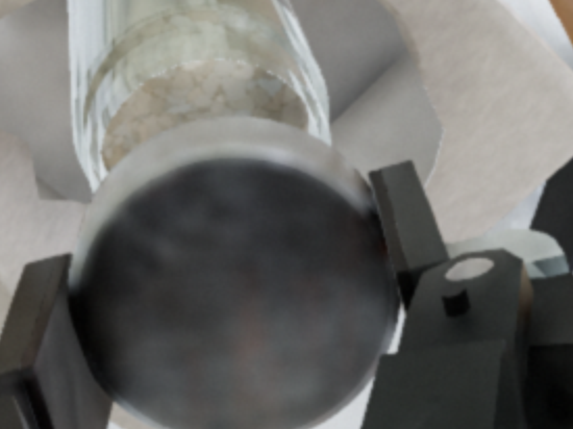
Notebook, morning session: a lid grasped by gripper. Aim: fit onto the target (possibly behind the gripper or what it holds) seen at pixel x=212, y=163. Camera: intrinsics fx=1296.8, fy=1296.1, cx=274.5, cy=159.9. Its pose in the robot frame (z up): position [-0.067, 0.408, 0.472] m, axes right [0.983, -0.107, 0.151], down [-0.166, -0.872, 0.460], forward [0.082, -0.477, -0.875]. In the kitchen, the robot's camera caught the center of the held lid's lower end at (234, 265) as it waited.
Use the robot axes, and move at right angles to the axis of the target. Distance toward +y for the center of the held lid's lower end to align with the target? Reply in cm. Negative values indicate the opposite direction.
0.3
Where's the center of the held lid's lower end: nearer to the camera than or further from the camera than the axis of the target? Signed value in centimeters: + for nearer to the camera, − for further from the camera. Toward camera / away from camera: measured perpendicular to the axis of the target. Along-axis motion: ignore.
-0.3
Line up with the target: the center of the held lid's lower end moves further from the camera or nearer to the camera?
nearer
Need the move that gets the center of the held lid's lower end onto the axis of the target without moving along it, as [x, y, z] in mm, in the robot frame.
[0.1, 2.9, 0.0]
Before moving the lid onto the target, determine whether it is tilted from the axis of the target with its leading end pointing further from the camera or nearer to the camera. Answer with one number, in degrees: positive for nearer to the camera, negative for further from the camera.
-10
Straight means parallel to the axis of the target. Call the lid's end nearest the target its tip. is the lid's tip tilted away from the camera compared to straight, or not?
yes
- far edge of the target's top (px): (235, 264)
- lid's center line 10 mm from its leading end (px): (234, 295)
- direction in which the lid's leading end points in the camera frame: [-0.04, -0.33, 0.94]
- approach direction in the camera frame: [-0.15, -0.46, 0.87]
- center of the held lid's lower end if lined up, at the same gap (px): (232, 248)
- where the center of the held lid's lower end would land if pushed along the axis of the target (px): (214, 178)
